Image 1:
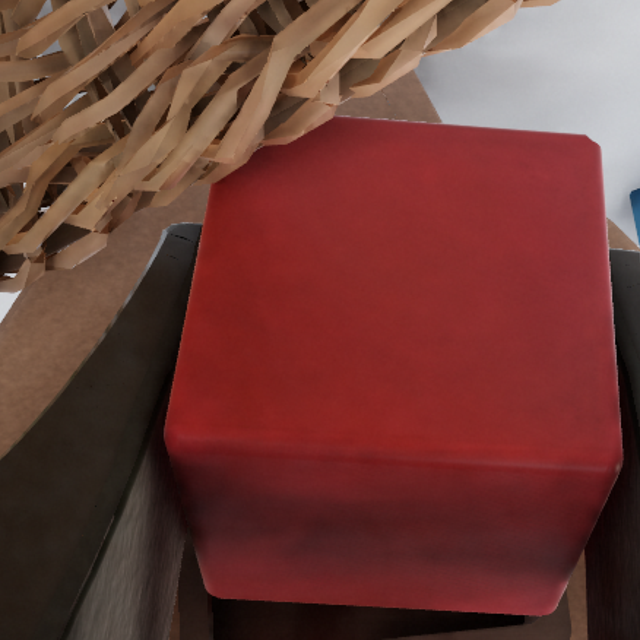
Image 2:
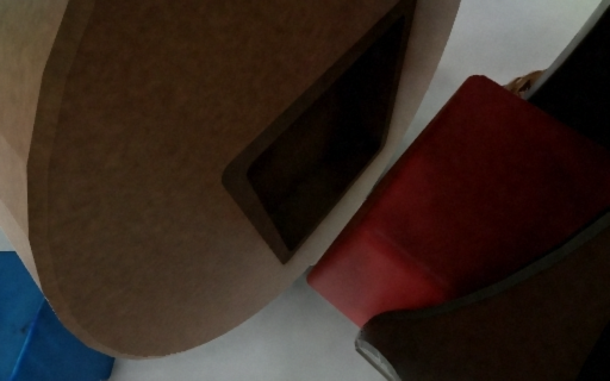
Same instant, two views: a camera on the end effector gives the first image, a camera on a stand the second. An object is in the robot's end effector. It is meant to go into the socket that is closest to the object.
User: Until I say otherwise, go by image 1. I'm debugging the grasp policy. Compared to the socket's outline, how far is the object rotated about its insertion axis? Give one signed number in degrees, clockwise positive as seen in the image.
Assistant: 9°
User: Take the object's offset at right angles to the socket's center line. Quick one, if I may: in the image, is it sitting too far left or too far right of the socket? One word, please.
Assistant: right
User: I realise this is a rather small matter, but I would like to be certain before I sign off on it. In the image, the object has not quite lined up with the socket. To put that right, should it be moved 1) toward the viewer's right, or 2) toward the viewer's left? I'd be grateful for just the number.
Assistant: 2
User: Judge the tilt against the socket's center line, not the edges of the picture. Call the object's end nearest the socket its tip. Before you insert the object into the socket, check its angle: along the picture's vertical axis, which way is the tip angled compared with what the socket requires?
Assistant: Down
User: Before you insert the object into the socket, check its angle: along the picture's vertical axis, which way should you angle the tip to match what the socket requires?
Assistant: Up
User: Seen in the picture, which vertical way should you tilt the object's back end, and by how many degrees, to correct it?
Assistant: Down, 13°
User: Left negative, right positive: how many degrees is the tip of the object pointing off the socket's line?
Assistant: 2°
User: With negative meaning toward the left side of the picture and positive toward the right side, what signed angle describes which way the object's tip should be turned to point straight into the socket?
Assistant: -2°
